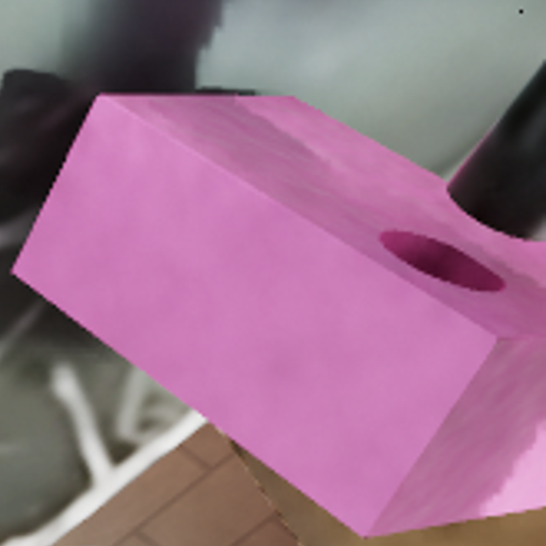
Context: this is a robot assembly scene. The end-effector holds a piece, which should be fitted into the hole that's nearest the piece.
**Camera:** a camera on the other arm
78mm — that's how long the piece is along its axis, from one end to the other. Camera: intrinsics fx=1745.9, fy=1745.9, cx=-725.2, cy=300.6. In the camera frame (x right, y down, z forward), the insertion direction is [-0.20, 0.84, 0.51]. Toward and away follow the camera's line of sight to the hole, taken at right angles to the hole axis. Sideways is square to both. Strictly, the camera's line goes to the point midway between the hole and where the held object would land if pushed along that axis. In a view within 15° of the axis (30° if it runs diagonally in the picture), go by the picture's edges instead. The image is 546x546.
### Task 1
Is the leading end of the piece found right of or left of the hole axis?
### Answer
right
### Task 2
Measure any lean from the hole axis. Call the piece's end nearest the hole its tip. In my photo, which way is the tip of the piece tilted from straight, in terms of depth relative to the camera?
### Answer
Away from the camera
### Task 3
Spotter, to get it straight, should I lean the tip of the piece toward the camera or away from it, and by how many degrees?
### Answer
Toward the camera, 10°
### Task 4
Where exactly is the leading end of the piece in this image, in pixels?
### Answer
[500, 209]
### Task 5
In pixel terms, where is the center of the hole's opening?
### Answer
[441, 260]
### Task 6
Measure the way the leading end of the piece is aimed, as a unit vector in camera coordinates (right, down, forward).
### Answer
[-0.16, 0.72, 0.68]
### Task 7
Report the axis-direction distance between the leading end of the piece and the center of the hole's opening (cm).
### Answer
1.08 cm
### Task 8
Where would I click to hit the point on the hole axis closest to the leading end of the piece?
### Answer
[479, 201]
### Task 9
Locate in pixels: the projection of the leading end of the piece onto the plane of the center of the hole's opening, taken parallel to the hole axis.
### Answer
[462, 268]
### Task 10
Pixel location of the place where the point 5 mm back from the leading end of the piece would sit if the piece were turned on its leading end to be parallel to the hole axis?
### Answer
[519, 181]
